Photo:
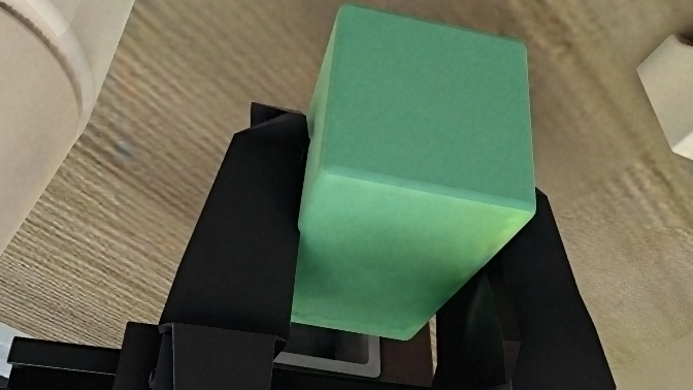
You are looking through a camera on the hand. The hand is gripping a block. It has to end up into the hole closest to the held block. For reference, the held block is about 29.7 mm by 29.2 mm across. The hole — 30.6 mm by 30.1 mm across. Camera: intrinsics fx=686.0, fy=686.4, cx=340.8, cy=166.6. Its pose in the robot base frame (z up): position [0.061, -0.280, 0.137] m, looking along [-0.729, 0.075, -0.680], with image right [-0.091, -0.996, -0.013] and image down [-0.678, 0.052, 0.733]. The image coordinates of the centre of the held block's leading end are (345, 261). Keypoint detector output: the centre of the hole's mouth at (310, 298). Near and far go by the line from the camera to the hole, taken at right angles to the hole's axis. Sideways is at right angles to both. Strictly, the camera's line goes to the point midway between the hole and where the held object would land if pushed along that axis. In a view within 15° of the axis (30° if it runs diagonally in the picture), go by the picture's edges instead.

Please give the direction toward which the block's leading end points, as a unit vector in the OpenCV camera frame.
[-0.21, 0.49, 0.84]
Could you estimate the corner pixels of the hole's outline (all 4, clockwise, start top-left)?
(256, 237), (367, 258), (369, 365), (243, 345)
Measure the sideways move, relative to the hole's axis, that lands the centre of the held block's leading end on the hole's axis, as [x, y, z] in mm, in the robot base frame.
[-0.2, -0.4, -9.3]
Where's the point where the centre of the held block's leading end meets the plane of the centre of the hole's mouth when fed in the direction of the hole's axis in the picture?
(306, 332)
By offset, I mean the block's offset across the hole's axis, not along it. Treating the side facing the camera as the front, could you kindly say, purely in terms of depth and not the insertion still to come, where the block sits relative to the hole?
In front of it
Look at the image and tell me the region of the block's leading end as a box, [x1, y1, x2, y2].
[265, 186, 415, 343]
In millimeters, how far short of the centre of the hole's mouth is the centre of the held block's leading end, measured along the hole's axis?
30.3 mm
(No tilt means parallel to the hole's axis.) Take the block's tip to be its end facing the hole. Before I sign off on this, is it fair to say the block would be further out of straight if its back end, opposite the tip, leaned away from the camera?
No
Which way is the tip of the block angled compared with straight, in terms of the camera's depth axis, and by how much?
Away from the camera, 13.1°
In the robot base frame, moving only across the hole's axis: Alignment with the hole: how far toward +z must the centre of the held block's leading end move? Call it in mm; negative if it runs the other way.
-9.3
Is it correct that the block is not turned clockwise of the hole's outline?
No
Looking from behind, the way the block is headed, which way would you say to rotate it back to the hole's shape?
Counterclockwise.
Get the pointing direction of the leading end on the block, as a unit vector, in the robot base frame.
[-0.93, 0.29, -0.21]
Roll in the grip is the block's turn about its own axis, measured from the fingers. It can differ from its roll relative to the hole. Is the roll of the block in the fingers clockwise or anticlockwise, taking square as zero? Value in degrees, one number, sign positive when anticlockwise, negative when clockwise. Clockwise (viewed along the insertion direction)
-1.5
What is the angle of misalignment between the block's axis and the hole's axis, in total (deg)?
13.1 degrees
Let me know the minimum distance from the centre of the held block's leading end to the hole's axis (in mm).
9.3 mm
